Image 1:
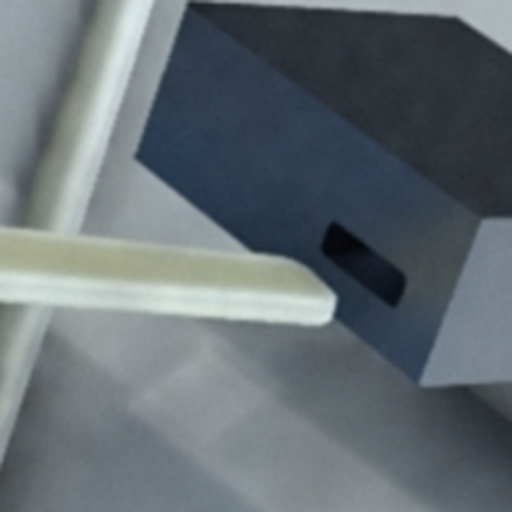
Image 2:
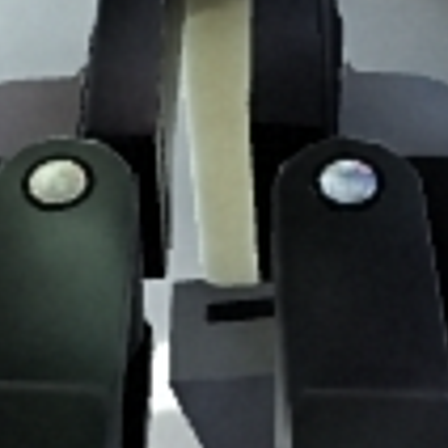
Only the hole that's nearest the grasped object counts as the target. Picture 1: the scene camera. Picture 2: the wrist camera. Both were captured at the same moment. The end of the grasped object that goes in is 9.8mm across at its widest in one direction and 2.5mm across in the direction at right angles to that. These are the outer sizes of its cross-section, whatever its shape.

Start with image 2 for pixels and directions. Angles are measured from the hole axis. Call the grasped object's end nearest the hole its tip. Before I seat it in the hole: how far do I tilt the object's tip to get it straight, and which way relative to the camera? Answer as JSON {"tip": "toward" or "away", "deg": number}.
{"tip": "toward", "deg": 4.3}
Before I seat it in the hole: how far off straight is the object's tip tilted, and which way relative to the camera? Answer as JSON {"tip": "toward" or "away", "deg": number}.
{"tip": "away", "deg": 4.3}
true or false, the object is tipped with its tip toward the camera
false
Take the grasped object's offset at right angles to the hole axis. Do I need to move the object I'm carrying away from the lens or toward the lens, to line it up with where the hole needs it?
I need to move it toward the lens.
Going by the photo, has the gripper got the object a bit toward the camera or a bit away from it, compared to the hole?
A bit away from the camera, 2.4 mm.
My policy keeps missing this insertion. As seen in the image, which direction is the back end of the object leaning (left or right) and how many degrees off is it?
Right, 11.2 degrees
